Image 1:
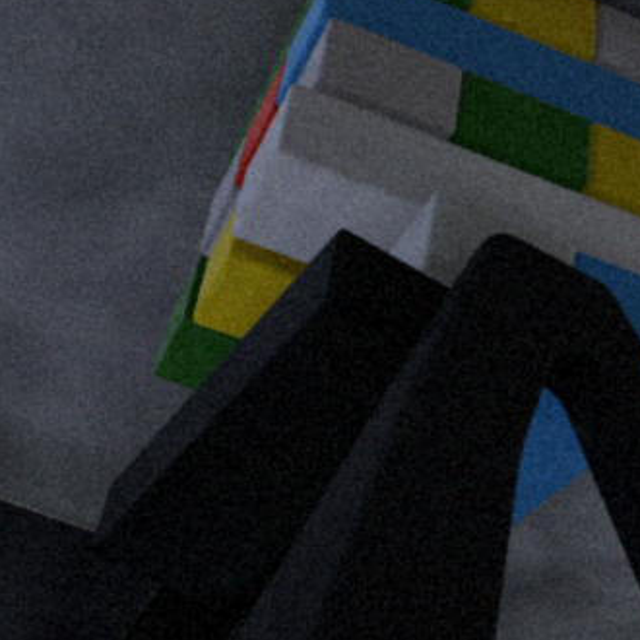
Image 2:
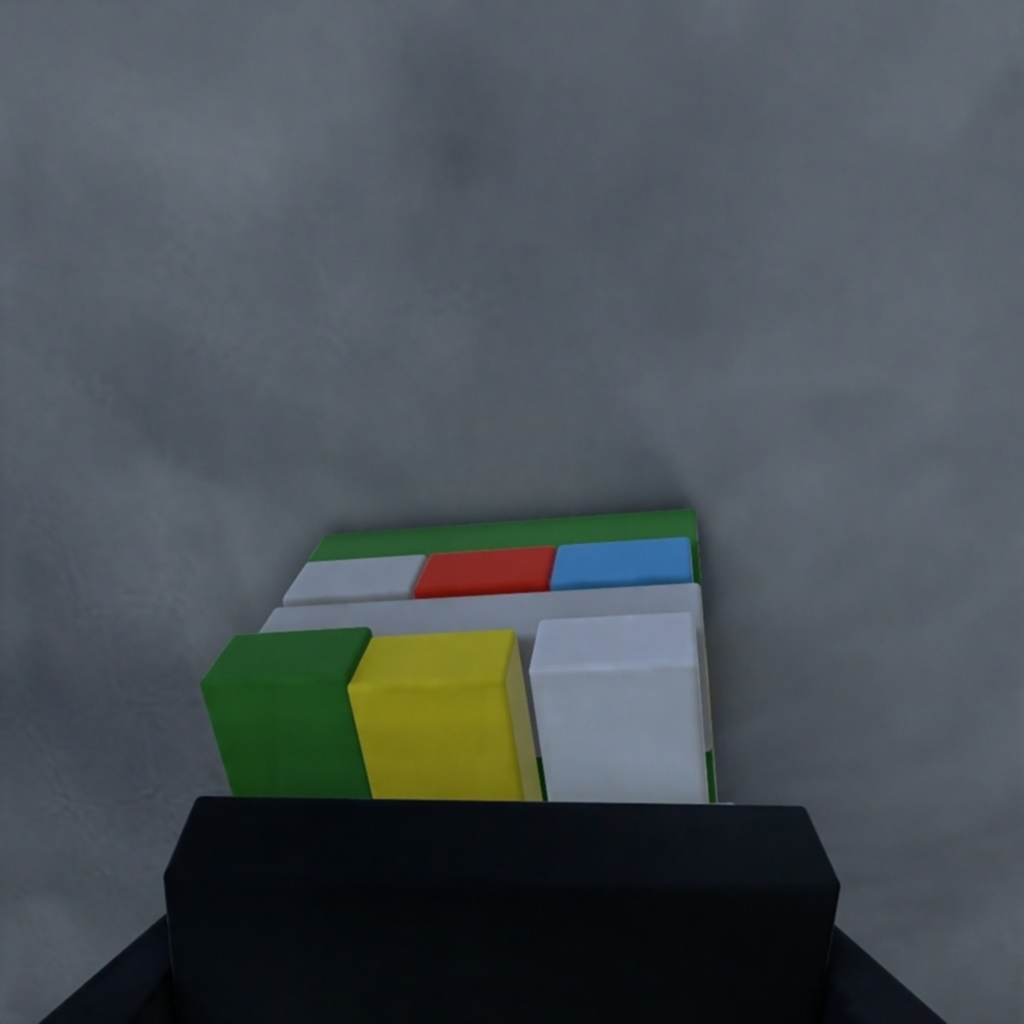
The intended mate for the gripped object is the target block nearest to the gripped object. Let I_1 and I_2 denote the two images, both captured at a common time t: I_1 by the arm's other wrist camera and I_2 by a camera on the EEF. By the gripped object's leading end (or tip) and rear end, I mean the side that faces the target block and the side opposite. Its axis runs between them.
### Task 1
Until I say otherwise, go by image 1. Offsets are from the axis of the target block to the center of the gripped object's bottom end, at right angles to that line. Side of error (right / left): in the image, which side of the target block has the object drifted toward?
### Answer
Right

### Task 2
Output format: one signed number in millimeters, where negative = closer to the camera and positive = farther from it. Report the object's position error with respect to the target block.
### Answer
-9

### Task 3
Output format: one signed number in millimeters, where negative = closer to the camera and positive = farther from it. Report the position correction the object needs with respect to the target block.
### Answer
9

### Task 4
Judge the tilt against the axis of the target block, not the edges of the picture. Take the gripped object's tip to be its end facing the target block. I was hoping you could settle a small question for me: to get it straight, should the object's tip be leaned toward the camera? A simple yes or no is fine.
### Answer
Yes

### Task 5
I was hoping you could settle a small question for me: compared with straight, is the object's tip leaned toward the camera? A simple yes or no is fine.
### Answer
No

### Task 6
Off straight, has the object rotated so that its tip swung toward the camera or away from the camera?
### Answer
Away from the camera

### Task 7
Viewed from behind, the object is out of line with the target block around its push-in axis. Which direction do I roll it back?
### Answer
Counterclockwise
